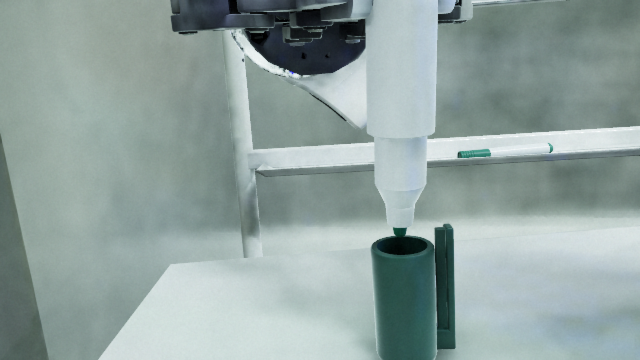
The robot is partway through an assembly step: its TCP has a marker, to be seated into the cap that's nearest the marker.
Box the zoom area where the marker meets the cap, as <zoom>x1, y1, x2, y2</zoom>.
<zoom>320, 160, 480, 320</zoom>
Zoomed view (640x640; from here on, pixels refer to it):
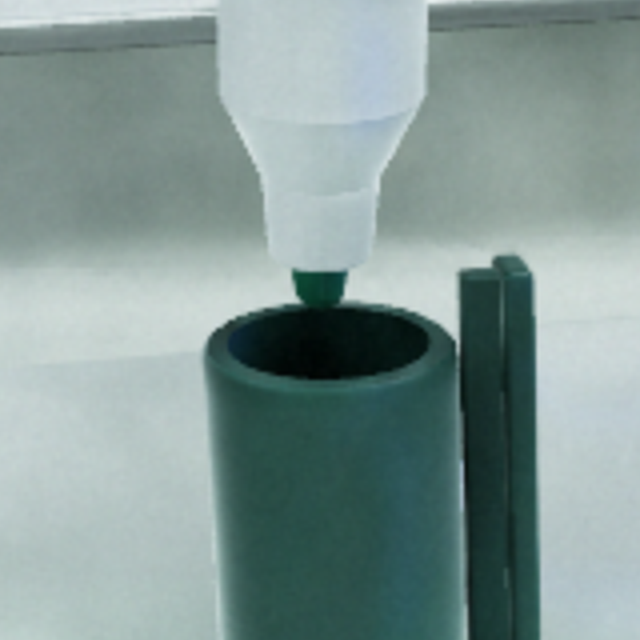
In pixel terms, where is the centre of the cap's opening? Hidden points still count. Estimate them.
(327, 343)
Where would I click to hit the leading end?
(319, 306)
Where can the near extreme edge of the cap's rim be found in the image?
(329, 381)
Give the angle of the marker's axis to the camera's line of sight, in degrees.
65.2°
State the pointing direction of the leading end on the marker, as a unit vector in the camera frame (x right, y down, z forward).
[0.05, 0.95, 0.30]
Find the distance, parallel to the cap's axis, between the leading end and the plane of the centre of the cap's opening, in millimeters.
2.0 mm
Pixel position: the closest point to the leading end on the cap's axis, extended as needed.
(327, 315)
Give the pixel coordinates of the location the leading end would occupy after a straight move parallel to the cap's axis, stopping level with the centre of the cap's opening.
(320, 333)
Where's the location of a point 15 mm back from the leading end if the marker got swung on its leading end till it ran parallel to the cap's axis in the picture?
(313, 98)
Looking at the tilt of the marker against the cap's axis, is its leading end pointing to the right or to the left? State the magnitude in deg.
left, 1.9°
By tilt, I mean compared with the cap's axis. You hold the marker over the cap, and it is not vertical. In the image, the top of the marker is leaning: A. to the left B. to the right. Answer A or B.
B
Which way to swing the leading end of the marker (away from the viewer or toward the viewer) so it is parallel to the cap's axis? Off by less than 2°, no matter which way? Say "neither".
toward
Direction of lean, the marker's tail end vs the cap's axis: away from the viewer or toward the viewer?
toward
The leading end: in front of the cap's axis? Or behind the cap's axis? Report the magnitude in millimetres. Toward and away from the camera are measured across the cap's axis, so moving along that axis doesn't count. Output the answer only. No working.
behind, 2.0 mm
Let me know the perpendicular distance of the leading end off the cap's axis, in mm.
2.0 mm
